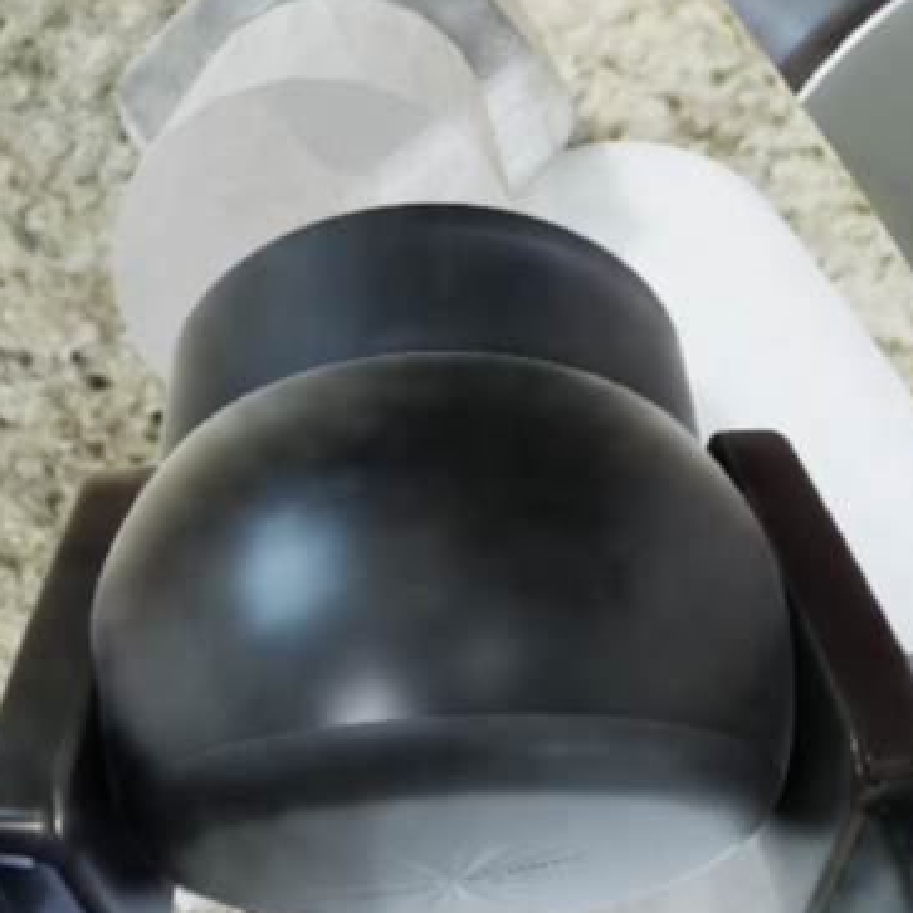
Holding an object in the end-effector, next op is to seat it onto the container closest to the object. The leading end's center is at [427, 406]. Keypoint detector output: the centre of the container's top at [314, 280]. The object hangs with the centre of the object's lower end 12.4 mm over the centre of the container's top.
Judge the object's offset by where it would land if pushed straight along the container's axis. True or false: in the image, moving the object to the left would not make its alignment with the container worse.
True

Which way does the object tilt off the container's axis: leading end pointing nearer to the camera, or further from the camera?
nearer

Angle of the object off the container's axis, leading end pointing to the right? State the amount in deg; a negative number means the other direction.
-1

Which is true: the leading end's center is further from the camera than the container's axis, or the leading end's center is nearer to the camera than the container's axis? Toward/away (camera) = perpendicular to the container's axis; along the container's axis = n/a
further
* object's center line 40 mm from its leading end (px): [451, 837]
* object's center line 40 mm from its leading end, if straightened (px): [451, 775]
